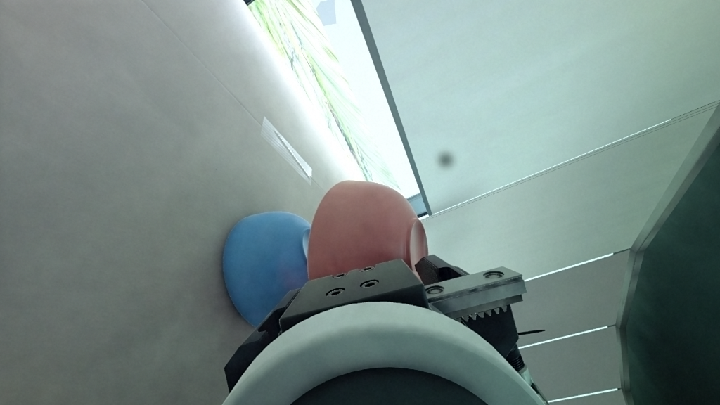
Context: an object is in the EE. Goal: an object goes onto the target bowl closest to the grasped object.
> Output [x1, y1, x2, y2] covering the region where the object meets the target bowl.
[240, 150, 450, 360]
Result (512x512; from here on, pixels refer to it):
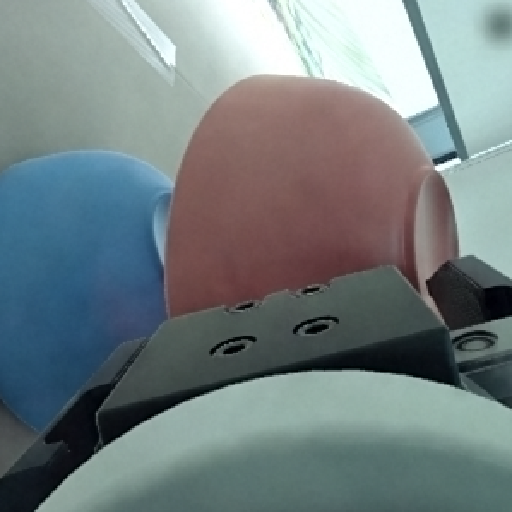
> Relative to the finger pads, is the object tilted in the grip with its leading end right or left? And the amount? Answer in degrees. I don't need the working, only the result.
Left, 59 deg
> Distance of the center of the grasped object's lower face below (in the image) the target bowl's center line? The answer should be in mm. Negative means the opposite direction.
15.9
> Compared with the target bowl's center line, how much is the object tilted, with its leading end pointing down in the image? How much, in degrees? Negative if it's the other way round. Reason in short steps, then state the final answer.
Leading end at (287, 247)
50 mm back along its center line: (415, 248)
If it were straight, that would be at (411, 199)
The difference has a component of 43.8 px down in the image
At about 2.96 px/mm, that's 43.8 / 2.96 = 14.8 mm
Its tail end leans asin(14.8 / 50) = 17° that way, so its leading end points up in the image
=> -17
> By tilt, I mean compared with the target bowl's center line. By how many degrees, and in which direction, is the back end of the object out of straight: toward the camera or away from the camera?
16°, toward the camera
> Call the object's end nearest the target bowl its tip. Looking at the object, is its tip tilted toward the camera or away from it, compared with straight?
away
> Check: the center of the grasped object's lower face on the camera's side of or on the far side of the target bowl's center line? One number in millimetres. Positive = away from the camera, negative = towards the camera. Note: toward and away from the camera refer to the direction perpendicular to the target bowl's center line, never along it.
-26.9
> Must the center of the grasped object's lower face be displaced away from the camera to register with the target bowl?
Yes
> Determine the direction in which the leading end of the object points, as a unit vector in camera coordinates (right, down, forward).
[-0.86, 0.11, 0.50]
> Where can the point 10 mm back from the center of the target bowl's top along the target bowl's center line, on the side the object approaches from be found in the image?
(205, 238)
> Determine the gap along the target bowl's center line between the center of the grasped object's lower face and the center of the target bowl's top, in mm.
53.2 mm
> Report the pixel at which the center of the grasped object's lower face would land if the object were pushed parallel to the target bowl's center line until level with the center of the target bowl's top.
(169, 293)
